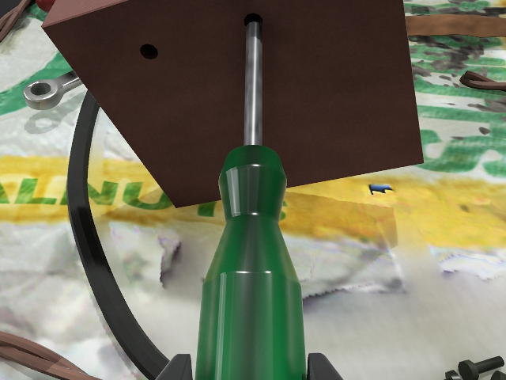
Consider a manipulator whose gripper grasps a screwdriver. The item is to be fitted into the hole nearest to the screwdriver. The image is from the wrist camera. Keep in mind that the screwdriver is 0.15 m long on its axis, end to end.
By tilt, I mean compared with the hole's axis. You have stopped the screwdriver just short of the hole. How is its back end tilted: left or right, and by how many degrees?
Right, 3.3°
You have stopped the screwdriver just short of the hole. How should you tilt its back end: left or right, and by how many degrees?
Left, 3.3°
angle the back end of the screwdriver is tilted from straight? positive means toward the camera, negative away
-10.8°
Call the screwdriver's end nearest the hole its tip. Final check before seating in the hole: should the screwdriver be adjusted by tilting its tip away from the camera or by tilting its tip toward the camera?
It should be adjusted by tilting its tip 10.8° away from the camera.
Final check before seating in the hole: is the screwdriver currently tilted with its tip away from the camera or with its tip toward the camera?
It is tilted with its tip 10.8° toward the camera.
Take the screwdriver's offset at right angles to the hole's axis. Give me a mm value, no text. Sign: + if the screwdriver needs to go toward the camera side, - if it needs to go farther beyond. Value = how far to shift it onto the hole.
0.8
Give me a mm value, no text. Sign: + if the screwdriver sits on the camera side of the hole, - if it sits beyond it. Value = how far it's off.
-0.8
